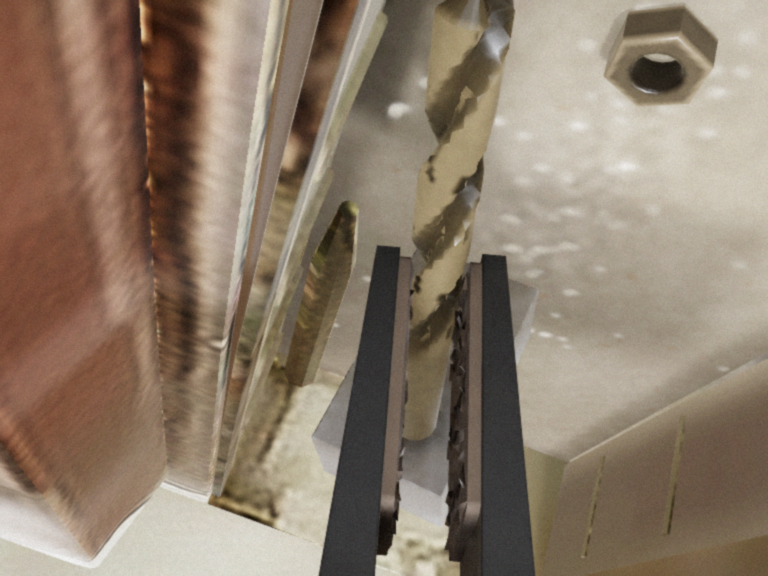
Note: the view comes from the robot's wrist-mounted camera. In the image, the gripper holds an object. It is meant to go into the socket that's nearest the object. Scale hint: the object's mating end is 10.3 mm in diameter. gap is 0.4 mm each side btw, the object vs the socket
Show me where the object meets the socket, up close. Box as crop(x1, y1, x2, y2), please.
crop(350, 350, 520, 520)
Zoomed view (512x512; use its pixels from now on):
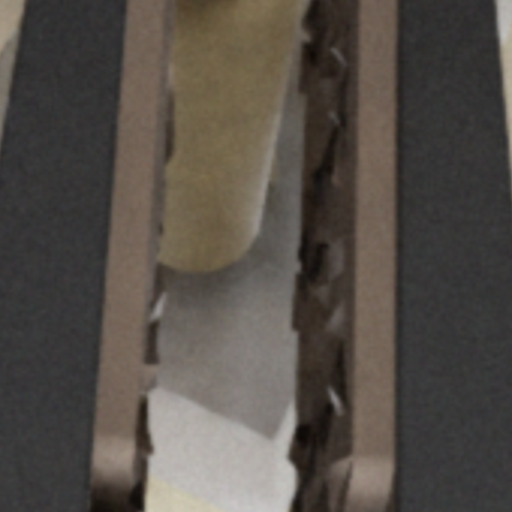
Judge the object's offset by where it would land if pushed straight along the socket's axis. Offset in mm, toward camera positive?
7 mm
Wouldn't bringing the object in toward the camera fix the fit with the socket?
No
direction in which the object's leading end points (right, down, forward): [-0.04, 0.59, 0.81]
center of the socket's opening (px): (210, 162)
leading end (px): (194, 217)
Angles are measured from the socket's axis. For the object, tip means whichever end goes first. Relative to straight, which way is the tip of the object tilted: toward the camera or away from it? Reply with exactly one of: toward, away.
toward
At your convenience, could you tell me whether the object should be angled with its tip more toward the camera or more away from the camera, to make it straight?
Away
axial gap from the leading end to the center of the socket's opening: 0.005 m
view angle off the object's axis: 27.4°
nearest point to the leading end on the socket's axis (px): (208, 137)
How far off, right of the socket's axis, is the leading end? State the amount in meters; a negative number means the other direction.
-0.002
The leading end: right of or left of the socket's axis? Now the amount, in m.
left, 0.002 m
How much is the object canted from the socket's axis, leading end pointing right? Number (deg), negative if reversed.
-6.0
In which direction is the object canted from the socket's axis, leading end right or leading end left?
left
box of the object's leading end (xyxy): [129, 159, 259, 276]
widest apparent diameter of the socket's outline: 133 px
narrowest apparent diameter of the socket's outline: 124 px
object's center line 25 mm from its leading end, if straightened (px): (183, 90)
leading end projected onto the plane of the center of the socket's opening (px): (196, 240)
